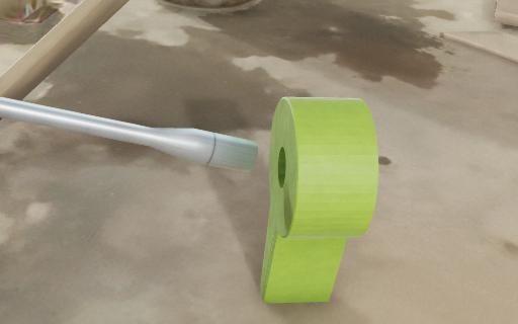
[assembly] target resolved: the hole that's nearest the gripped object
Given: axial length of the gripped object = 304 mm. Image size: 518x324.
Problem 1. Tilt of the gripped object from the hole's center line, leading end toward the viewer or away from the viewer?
Away
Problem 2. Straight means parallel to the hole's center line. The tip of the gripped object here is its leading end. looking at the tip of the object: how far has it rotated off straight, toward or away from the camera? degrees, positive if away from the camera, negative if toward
+13.8°
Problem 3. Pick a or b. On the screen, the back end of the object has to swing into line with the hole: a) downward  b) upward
a
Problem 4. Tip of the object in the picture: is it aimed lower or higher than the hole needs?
lower
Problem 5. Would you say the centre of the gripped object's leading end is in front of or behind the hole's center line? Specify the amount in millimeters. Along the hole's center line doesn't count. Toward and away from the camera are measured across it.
Can't tell exactly from this view: probably between 3.0 mm in front and 7.0 mm behind. A closer look or another angle would help.
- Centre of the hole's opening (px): (281, 167)
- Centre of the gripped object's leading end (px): (251, 156)
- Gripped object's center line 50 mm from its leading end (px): (146, 138)
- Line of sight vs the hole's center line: 78.3 degrees
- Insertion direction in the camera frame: [0.98, 0.00, 0.18]
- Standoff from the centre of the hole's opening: 13.6 mm
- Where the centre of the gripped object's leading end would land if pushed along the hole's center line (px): (280, 157)
